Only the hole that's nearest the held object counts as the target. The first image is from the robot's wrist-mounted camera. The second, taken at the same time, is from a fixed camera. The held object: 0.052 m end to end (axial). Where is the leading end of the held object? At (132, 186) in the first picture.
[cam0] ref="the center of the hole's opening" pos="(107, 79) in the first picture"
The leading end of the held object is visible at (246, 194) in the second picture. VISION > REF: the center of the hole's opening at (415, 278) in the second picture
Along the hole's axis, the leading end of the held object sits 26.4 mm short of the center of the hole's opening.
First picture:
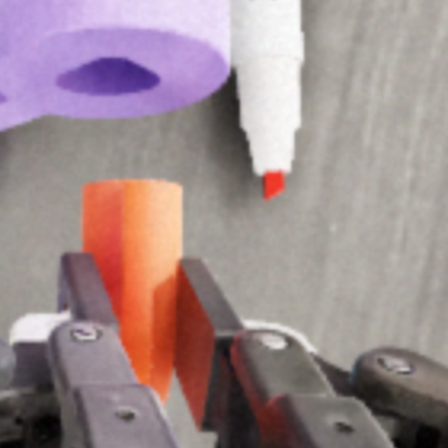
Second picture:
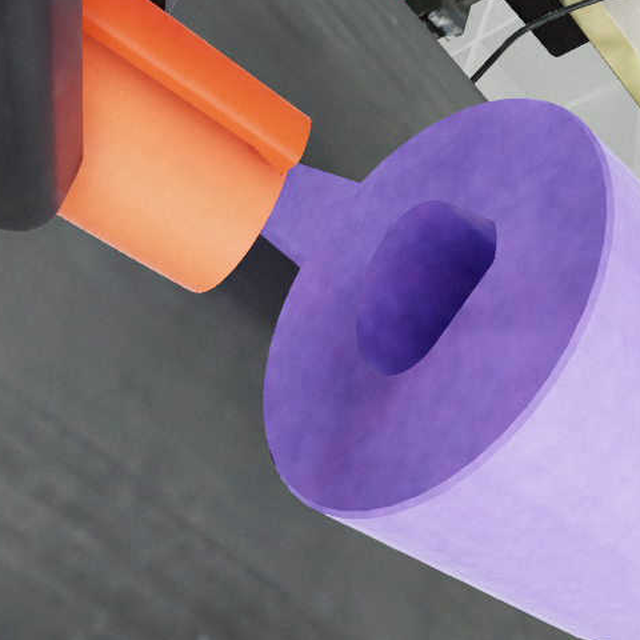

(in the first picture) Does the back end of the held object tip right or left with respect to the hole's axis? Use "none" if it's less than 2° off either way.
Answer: none

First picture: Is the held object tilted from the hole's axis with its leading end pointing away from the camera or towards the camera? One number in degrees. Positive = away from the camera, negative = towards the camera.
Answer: -3

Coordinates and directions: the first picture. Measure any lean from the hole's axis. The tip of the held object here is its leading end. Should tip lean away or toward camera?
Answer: away

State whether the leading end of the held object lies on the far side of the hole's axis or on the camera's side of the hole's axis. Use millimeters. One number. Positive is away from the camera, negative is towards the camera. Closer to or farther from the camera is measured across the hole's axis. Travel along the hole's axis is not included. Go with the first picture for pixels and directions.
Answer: -0.5
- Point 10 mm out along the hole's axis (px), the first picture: (107, 119)
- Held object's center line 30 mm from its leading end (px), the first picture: (130, 317)
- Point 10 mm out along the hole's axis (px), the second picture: (358, 236)
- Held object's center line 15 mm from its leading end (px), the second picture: (120, 112)
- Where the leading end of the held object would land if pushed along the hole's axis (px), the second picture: (418, 314)
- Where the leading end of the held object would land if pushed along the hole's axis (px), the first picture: (132, 78)

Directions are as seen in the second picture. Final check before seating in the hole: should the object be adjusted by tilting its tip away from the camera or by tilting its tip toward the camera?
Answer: It should be adjusted by tilting its tip 3° away from the camera.

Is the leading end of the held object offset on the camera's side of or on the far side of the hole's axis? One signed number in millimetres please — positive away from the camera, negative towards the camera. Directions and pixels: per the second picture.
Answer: -4.7

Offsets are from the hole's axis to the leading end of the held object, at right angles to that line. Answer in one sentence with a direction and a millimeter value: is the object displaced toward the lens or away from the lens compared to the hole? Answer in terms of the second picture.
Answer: It is displaced 4.7 mm toward the lens.

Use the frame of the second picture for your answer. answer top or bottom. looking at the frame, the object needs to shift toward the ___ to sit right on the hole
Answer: top

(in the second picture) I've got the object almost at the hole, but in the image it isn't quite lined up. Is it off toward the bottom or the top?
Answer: bottom
